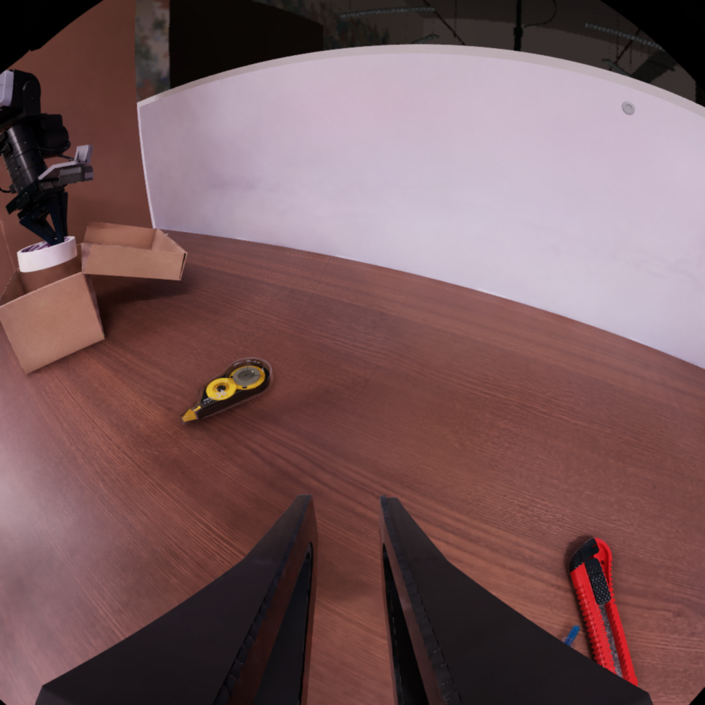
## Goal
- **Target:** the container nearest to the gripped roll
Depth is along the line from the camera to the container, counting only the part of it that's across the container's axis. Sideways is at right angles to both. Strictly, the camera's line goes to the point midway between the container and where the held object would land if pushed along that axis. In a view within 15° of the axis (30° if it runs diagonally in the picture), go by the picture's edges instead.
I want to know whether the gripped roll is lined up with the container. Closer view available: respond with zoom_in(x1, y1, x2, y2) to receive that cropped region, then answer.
zoom_in(0, 220, 180, 400)
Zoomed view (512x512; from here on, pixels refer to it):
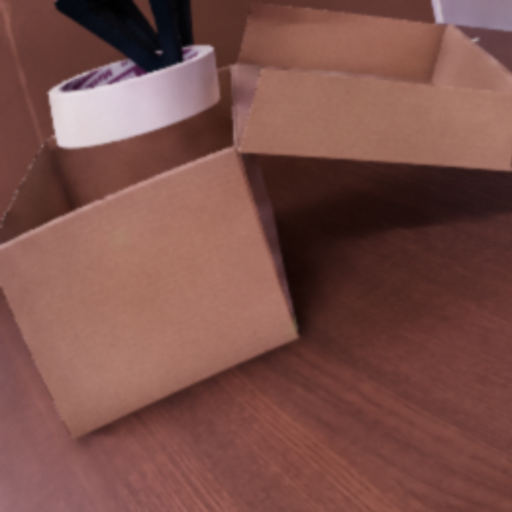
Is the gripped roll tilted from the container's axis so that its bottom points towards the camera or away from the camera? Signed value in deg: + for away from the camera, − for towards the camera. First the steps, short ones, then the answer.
If it were straight, the gripped roll would be seen about 79° from end-on
It's seen about 81° from end-on
Its top leans 81 - 79 = 2° away from the camera, so its bottom points towards the camera
Final answer: -2
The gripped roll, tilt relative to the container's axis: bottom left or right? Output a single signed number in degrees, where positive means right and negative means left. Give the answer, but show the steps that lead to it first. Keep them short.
Bottom at (138, 118)
20 mm back along its center line: (132, 78)
If it were straight, that would be at (127, 80)
The difference has a component of 4.9 px right
At about 1.94 px/mm, that's 4.9 / 1.94 = 2.5 mm
Its top leans asin(2.5 / 20) = 7° that way, so its bottom points left
Final answer: -7
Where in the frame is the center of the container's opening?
(123, 141)
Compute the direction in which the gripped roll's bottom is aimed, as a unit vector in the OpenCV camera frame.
[-0.08, 0.87, 0.48]
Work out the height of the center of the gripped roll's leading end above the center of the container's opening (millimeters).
13.2
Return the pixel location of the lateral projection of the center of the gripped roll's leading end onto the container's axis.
(116, 118)
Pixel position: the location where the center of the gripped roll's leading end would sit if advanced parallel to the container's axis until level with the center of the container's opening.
(145, 143)
